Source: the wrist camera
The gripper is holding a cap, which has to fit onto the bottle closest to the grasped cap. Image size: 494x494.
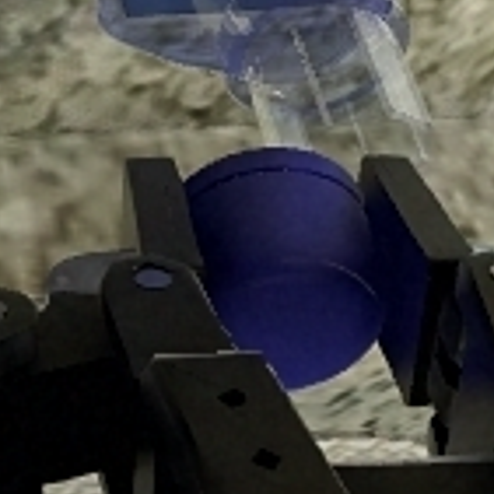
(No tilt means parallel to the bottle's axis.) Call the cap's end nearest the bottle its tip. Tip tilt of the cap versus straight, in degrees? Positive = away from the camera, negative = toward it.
+14°
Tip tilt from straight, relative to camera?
14° away from the camera.
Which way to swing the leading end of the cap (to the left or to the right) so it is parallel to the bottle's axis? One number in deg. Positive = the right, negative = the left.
-4
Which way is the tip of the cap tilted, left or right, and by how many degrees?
Right, 4 degrees
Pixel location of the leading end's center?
(263,222)
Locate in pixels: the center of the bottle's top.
(357,162)
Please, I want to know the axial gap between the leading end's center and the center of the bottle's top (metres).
0.0048
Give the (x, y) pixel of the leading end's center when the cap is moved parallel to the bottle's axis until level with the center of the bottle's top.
(255,197)
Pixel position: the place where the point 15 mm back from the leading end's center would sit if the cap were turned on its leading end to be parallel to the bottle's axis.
(287,308)
